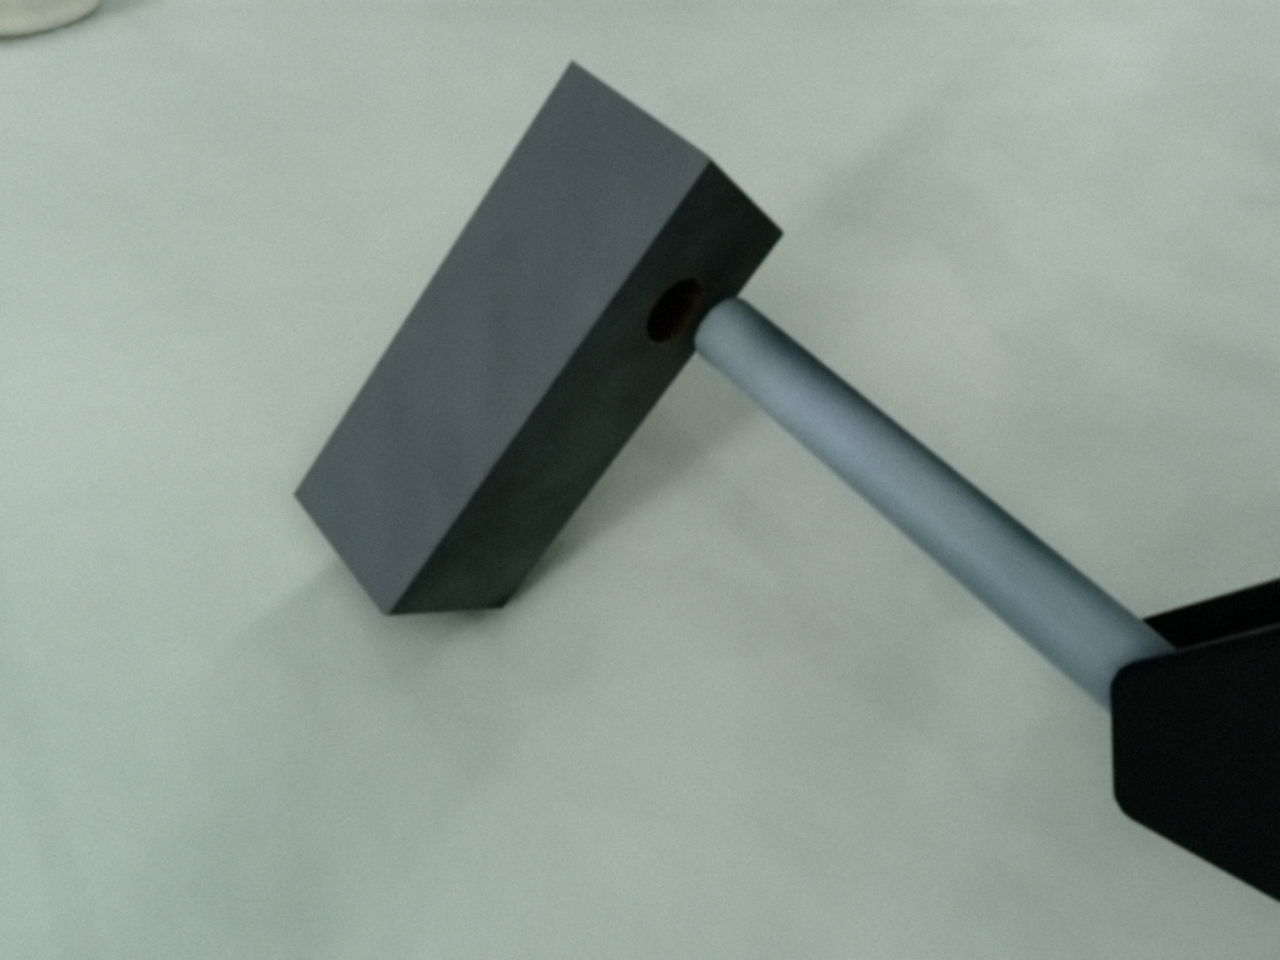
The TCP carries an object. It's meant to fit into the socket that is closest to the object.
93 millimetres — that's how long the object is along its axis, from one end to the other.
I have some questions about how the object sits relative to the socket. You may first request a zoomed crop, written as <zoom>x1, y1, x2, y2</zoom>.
<zoom>610, 120, 910, 420</zoom>
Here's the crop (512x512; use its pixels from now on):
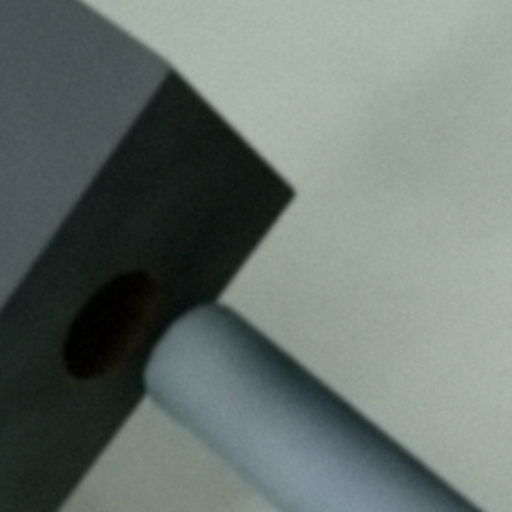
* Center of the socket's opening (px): (111, 326)
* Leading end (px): (182, 347)
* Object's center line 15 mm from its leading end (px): (315, 458)
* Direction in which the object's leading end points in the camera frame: [-0.63, -0.64, 0.43]
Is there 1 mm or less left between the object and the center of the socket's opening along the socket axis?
No
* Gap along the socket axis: 6.2 mm
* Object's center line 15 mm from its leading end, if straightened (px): (317, 456)
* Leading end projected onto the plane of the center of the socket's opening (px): (131, 305)
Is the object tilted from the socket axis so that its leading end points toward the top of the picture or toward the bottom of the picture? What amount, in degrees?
Up, 1 degree
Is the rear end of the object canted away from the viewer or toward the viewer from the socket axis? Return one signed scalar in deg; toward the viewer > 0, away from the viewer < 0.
1
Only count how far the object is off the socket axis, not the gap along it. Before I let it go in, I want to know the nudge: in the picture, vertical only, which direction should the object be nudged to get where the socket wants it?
Down
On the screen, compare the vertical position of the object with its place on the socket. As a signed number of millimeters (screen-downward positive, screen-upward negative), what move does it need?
+2.4 mm
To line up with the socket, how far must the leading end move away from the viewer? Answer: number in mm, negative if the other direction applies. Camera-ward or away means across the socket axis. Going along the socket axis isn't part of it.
-0.4
